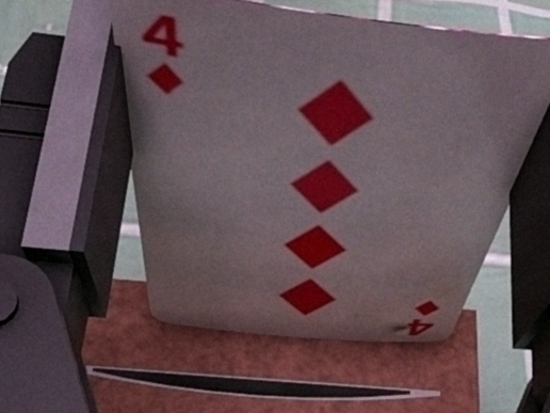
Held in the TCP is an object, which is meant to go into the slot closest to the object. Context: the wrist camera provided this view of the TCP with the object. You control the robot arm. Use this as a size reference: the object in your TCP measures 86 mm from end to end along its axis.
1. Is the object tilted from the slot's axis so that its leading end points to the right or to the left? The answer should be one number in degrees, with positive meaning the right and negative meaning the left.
1
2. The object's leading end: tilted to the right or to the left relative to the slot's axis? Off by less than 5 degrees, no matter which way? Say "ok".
ok
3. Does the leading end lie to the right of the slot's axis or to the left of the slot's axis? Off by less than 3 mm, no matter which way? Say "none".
right
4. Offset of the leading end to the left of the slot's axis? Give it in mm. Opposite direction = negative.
-7.2
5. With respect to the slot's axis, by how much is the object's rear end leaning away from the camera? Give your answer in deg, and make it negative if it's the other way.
0
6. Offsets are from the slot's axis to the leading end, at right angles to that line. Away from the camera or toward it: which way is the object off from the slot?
away
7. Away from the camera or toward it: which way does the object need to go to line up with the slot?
toward
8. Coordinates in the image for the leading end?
[303, 334]
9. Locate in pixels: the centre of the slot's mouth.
[255, 387]
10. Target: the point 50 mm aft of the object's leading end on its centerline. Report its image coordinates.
[326, 187]
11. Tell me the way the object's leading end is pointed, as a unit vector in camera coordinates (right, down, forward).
[-0.19, 0.51, 0.84]
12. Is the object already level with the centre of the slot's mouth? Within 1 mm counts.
yes
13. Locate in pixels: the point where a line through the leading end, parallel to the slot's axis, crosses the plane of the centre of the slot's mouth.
[303, 335]
